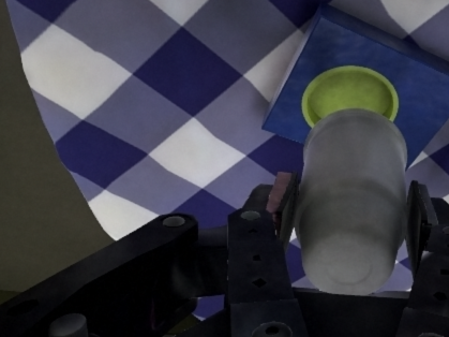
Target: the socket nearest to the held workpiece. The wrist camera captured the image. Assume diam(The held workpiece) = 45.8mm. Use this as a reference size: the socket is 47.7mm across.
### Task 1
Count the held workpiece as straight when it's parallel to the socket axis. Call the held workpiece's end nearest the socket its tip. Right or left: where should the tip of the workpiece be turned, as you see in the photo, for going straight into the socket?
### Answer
left

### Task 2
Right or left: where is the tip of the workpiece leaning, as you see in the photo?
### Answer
right

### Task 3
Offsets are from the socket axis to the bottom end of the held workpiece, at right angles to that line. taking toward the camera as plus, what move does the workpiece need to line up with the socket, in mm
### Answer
-13.4 mm

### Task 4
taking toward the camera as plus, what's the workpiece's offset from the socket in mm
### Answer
+13.4 mm
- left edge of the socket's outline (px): [306, 108]
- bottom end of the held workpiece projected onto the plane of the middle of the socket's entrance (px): [352, 86]
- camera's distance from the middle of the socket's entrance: 25.3 cm
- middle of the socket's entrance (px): [350, 106]
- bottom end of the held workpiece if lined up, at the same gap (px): [352, 176]
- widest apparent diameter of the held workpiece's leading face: 103 px
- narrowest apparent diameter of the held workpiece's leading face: 90 px
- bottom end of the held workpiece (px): [355, 155]

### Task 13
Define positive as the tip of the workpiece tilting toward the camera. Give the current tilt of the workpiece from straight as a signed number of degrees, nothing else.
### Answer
-15

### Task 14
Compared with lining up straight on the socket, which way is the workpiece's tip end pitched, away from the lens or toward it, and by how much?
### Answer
Away from the lens, 15°
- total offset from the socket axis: 13.5 mm
